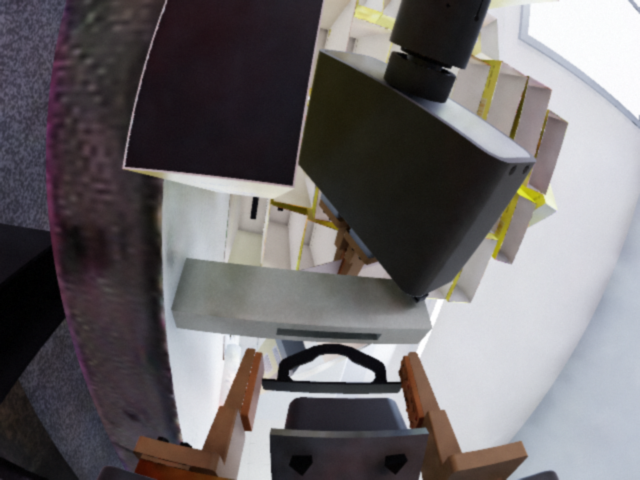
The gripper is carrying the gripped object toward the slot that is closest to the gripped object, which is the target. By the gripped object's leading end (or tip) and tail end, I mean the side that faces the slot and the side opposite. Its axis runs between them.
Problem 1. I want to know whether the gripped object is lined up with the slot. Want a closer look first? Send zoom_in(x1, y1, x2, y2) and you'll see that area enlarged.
zoom_in(220, 200, 430, 410)
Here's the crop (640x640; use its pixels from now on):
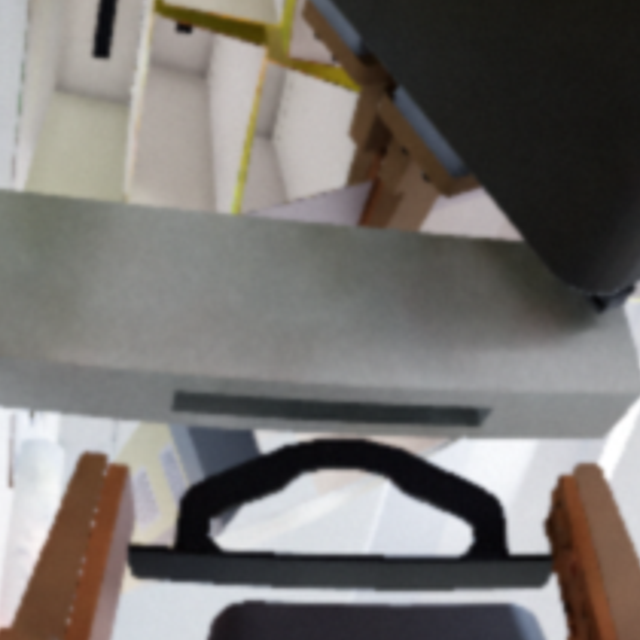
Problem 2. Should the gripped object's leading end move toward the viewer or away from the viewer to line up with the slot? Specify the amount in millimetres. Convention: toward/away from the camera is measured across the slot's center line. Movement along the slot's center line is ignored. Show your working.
Leading end at (343, 440), slot at (335, 411)
Gap along the axis ≈ 8.7 mm
Pushed straight in, it lands at (339, 394)
Its miss has a component of 16.9 px toward the viewer
Scale that way ≈ 2.82 px/mm
Offset = 16.9 / 2.82 = 6.0 mm
Answer: away, 6.0 mm
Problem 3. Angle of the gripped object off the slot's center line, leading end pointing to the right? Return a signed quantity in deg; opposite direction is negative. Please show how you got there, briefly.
Leading end at (343, 440)
20 mm back along its center line: (342, 548)
If it were straight, that would be at (352, 555)
The difference has a component of 10.2 px to the left
At about 6.67 px/mm, that's 10.2 / 6.67 = 1.5 mm
Its tail end leans asin(1.5 / 20) = 4° that way, so its leading end points to the right
Answer: 4
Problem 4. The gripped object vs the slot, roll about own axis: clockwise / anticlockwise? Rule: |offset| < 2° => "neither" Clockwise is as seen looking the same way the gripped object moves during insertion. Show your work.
Across its leading end, its midline runs from (287, 439) to (398, 441)
Matched to the slot, that would run from (288, 433) to (396, 447)
So it's rolled about 11° anticlockwise
Answer: anticlockwise
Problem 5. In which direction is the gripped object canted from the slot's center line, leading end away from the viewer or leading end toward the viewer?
away
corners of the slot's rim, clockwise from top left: (175, 390), (494, 407), (479, 426), (170, 411)
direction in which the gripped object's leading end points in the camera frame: [0.03, -0.60, 0.80]
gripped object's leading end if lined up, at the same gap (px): (339, 457)
